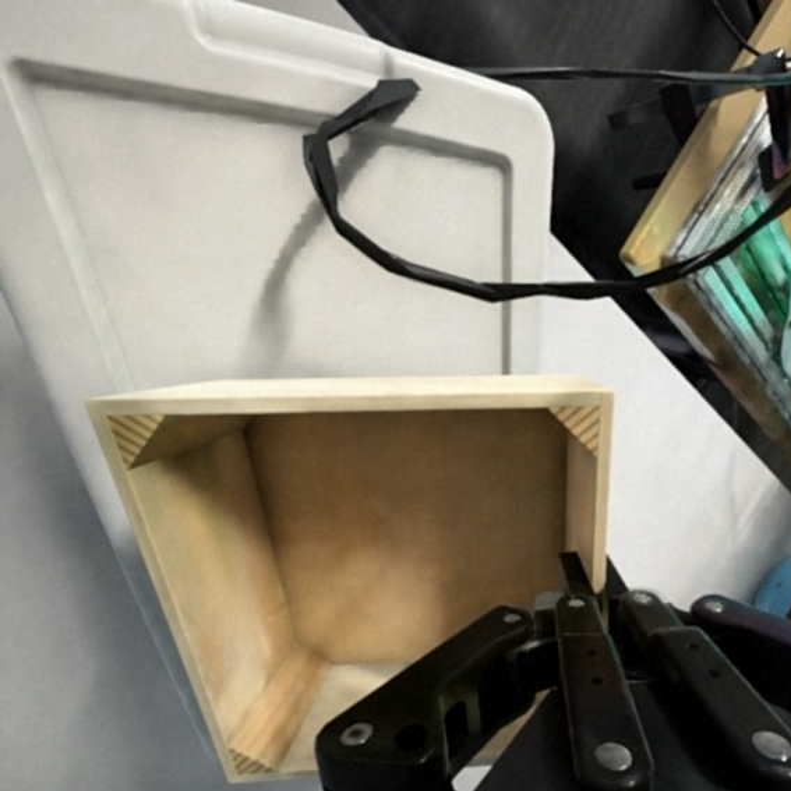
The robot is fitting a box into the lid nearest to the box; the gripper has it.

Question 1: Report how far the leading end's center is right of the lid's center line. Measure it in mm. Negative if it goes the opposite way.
11.3
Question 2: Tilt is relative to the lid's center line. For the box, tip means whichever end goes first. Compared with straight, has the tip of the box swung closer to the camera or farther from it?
farther
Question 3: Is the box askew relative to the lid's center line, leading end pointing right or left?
right
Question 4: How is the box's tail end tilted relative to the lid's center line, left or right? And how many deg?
21° left
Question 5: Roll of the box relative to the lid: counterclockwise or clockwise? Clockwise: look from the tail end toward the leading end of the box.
counterclockwise
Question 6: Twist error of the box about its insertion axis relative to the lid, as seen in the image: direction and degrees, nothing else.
counterclockwise 2°
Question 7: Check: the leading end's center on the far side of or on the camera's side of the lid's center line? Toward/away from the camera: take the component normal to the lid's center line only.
far side
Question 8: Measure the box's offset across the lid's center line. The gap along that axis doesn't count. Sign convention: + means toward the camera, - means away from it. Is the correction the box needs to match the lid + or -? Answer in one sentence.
The correction is +.
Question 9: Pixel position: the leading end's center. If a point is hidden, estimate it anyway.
[423, 539]
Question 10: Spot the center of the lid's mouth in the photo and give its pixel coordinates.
[363, 490]
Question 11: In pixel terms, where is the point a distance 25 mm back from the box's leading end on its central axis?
[412, 565]
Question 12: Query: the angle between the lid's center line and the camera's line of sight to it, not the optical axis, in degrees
25
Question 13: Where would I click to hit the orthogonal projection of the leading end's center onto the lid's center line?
[391, 540]
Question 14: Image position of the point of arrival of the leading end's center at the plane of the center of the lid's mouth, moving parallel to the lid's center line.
[390, 490]
